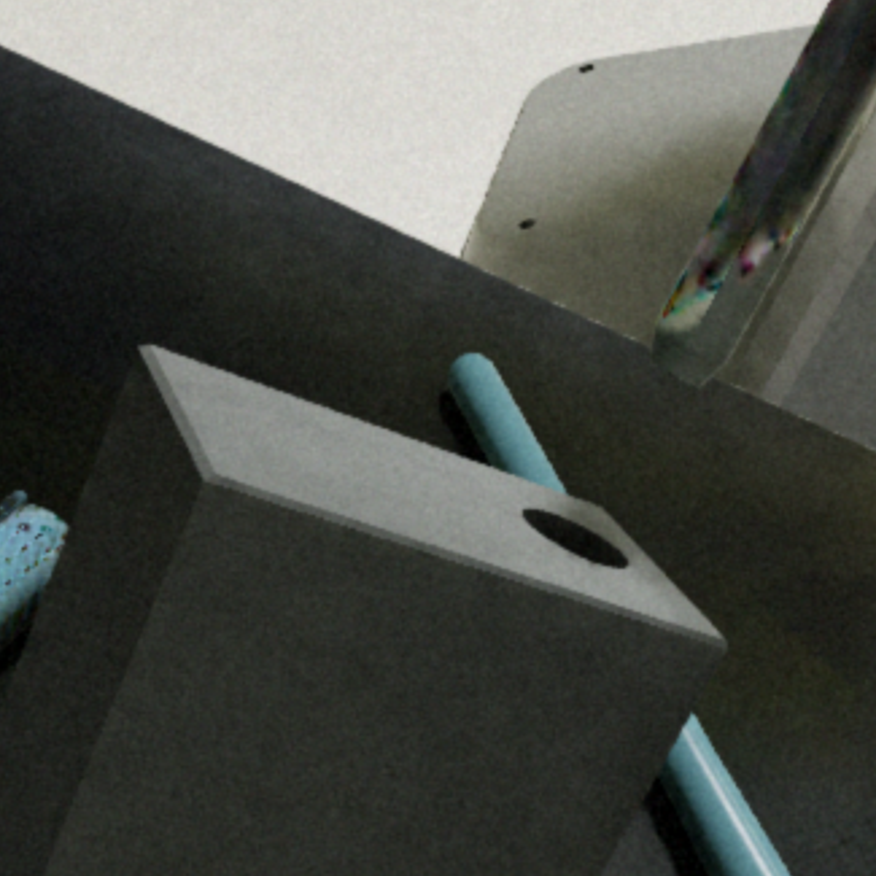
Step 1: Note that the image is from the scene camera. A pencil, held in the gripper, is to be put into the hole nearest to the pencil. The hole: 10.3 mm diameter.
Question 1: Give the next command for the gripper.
Tilt the pencil's rear end 8° toward the viewer, pivoting on its leading end. Shift the pencil 5.0 mm away from the viewer. Then slide it straight in.
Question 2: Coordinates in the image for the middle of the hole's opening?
(575, 538)
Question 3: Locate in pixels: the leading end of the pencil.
(673, 375)
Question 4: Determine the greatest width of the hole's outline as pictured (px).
119
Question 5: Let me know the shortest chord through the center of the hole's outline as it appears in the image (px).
28
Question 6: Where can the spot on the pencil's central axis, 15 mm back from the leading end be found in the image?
(768, 202)
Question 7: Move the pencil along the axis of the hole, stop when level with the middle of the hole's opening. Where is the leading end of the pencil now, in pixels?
(580, 556)
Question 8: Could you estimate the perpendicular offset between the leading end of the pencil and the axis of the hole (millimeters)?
5.2
